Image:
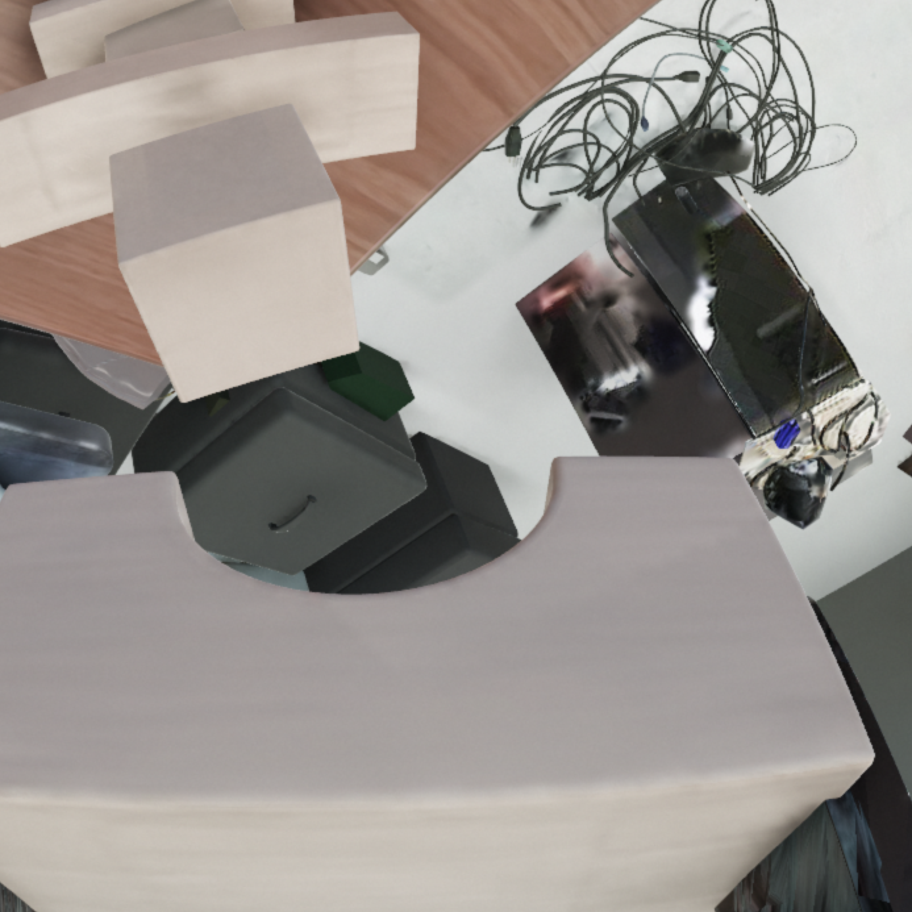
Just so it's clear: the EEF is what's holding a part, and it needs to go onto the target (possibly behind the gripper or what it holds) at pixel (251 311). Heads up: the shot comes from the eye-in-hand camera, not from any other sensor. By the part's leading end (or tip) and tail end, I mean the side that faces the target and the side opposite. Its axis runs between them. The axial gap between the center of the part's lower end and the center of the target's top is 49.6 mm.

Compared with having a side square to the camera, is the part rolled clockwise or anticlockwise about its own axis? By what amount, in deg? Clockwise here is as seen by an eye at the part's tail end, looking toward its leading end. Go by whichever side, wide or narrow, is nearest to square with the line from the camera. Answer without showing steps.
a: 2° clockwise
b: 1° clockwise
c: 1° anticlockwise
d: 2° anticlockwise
d
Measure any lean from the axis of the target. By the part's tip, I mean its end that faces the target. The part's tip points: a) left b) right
b
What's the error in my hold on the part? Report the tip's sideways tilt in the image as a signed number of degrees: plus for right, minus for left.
13°
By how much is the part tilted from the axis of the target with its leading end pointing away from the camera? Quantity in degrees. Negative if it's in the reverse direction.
19
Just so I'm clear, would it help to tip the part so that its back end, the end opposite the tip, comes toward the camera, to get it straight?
No
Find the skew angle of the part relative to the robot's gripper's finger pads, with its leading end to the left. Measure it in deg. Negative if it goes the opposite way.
0
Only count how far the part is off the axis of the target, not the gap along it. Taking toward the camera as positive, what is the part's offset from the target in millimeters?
11 mm
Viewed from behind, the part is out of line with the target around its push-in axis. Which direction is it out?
Clockwise
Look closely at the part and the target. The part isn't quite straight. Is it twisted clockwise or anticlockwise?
clockwise
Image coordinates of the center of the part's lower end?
[373, 584]
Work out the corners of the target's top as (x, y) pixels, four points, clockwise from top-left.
[114, 264], [343, 197], [363, 353], [180, 407]
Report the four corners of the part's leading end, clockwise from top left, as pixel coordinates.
[4, 481], [737, 453], [657, 665], [104, 682]
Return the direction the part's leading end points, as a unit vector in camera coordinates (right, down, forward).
[0.00, -0.75, 0.66]
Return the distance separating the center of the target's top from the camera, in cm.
10.5 cm
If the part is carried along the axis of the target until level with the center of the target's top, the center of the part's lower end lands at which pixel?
[262, 246]
